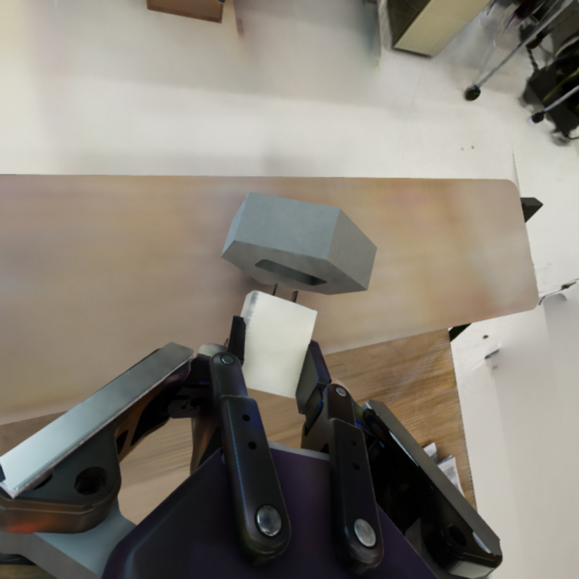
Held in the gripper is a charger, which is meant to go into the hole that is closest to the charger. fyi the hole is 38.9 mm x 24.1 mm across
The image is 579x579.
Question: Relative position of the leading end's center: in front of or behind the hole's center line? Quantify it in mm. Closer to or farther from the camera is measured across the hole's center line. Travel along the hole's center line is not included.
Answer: Unclear from this view: somewhere between 0.0 mm and 11.0 mm behind. A closer look or another angle would help.
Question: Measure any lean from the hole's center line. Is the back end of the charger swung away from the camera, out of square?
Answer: No
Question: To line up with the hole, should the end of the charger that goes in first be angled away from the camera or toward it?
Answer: toward
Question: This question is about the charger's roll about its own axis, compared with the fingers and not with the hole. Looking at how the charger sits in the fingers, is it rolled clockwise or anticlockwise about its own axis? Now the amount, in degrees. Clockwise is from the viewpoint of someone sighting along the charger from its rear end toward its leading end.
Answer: Clockwise, 0.6 degrees
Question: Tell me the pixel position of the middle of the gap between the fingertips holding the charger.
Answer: [269, 339]
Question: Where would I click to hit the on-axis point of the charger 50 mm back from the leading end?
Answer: [261, 375]
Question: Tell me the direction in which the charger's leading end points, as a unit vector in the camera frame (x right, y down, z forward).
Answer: [0.25, -0.94, 0.23]
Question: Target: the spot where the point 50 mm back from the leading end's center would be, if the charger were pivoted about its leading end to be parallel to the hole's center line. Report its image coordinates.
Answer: [261, 375]
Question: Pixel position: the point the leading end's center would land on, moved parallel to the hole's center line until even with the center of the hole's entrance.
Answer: [289, 274]
